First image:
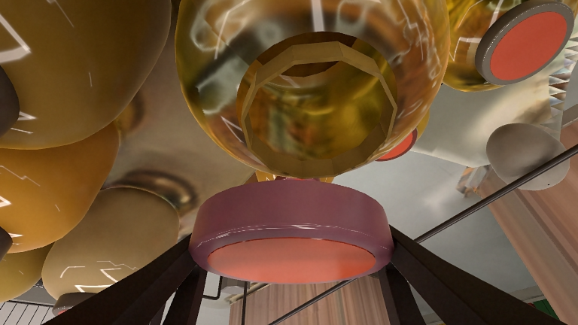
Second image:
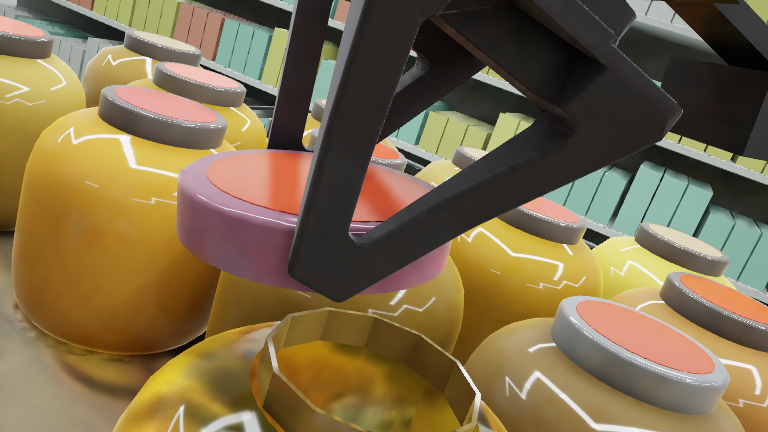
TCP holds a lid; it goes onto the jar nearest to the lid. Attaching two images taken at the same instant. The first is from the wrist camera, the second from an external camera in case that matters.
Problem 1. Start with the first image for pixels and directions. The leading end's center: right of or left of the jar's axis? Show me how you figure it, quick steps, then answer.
Leading end at (291, 226), jar at (318, 130)
Gap along the axis ≈ 29.5 mm
Pushed straight on, it lands at (289, 171)
Its miss has a component of 32.2 px left
Scale that way ≈ 2.28 px/mm
Offset = 32.2 / 2.28 = 14.1 mm
Answer: left
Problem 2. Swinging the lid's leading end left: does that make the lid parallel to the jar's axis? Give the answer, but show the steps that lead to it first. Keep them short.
Leading end at (291, 226)
10 mm back along its center line: (291, 252)
If it were straight, that would be at (292, 250)
The difference has a component of 1.2 px left
At about 2.67 px/mm, that's 1.2 / 2.67 = 0.4 mm
Its rear end leans asin(0.4 / 10) = 2° that way, so its leading end points right
Answer: yes
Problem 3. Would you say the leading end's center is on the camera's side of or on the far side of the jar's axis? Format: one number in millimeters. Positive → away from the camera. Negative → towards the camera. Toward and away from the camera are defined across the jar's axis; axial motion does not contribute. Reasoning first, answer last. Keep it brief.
The first image: leading end at (291, 226), jar at (318, 130)
The second image: leading end at (315, 235), jar at (375, 366)
Let g be the gap along the axis, d the offset away from the first image's camera, and s the offset to the right in the first image
s ≈ -14.1 mm
In the first image it looks 35.7 mm out along the axis: 0.65 g + 0.76 d + 0.07 s = 35.7
In the second image it looks 26.5 mm out along the axis: 0.87 g - 0.23 d - 0.44 s = 26.5
Solving: g = 29.4 mm, d = 23.1 mm
Answer: +23.1
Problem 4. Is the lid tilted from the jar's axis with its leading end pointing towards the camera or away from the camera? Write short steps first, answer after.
Leading end at (291, 226)
10 mm back along its center line: (291, 252)
If it were straight, that would be at (292, 250)
The difference has a component of 1.8 px away from the camera
At about 1.22 px/mm, that's 1.8 / 1.22 = 1.5 mm
Its rear end leans asin(1.5 / 10) = 9° that way, so its leading end points towards the camera
Answer: towards
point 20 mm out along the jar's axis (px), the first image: (323, 166)
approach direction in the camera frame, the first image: [-0.03, -0.72, 0.69]
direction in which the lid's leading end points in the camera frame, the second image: [-0.16, 0.94, 0.30]
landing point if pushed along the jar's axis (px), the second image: (286, 328)
